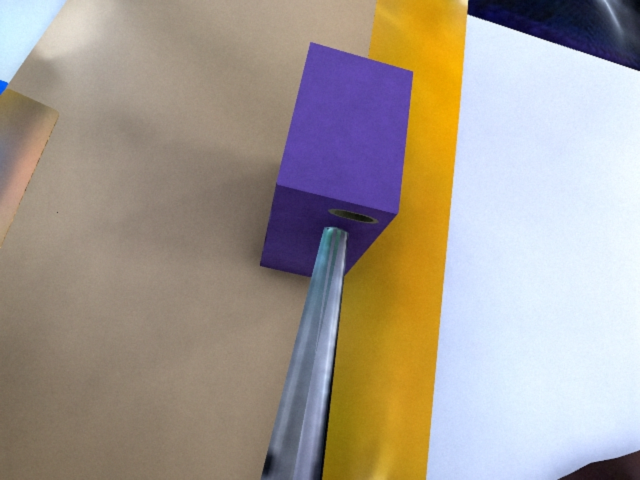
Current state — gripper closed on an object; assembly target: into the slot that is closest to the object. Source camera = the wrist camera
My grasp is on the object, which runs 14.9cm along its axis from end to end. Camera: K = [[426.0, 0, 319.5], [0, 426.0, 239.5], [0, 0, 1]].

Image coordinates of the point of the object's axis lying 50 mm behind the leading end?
(305, 400)
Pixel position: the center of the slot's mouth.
(353, 216)
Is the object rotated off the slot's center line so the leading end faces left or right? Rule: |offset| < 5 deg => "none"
none
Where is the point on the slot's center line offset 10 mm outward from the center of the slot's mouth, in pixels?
(348, 247)
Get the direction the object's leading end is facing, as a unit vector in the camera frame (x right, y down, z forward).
[0.18, -0.90, 0.40]
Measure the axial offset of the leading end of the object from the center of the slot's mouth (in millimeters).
1.8 mm
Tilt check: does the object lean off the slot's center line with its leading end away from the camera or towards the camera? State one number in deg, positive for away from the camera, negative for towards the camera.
0
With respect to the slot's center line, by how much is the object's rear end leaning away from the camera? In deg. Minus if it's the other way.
0
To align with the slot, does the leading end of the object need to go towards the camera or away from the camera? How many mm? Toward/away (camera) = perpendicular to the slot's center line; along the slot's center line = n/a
Towards, 6.2 mm
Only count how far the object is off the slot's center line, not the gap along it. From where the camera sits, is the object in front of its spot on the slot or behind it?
behind
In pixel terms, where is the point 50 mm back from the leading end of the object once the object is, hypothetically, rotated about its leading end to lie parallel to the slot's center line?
(308, 401)
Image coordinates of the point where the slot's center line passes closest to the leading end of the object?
(352, 221)
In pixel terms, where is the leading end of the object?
(337, 228)
